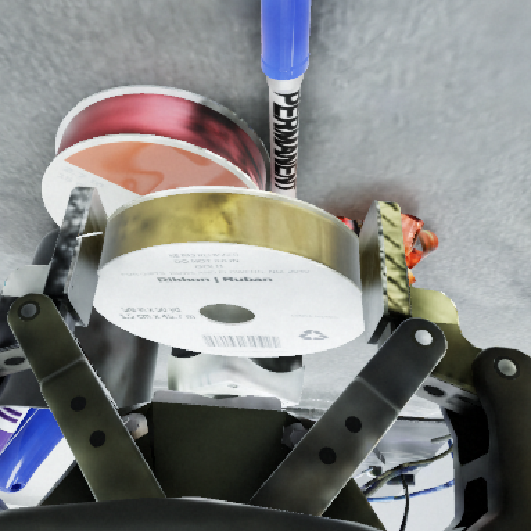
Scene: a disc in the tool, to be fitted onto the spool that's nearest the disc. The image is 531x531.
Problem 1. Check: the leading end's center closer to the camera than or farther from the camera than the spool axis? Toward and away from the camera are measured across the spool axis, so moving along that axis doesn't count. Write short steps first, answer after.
Leading end at (229, 264), spool at (155, 218)
Gap along the axis ≈ 29.1 mm
Pushed straight on, it lands at (235, 201)
Its miss has a component of 27.9 px closer to the camera
Scale that way ≈ 1.36 px/mm
Offset = 27.9 / 1.36 = 20.5 mm
Answer: Closer

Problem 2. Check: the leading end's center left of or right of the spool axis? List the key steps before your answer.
Leading end at (229, 264), spool at (155, 218)
Gap along the axis ≈ 29.1 mm
Pushed straight on, it lands at (235, 201)
Its miss has a component of 76.5 px right
Scale that way ≈ 2.37 px/mm
Offset = 76.5 / 2.37 = 32.3 mm
Answer: Right

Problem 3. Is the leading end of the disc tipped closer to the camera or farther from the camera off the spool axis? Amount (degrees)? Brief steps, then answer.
If it were straight, the disc would be seen about 61° from end-on
It's seen about 62° from end-on
Its rear end leans 62 - 61 = 1° farther from the camera, so its leading end points closer to the camera
Answer: Closer, 1°

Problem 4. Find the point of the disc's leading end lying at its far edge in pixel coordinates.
(214, 311)

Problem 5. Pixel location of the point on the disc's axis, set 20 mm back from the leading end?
(224, 312)

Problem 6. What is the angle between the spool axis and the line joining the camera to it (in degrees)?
57°

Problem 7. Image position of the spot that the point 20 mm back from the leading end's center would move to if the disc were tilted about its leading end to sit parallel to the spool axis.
(224, 312)
